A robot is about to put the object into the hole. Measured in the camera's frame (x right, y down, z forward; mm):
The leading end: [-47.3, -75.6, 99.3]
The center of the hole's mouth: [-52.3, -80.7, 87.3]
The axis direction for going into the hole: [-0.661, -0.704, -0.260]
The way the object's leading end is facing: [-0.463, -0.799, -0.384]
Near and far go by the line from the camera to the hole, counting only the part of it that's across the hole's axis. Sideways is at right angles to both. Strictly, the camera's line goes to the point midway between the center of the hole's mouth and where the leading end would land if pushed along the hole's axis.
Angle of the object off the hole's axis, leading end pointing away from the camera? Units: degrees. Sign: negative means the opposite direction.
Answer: -6
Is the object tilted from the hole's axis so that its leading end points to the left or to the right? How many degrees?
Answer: right, 13°
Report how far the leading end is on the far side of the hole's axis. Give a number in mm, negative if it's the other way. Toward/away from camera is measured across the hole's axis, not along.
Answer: 9.7
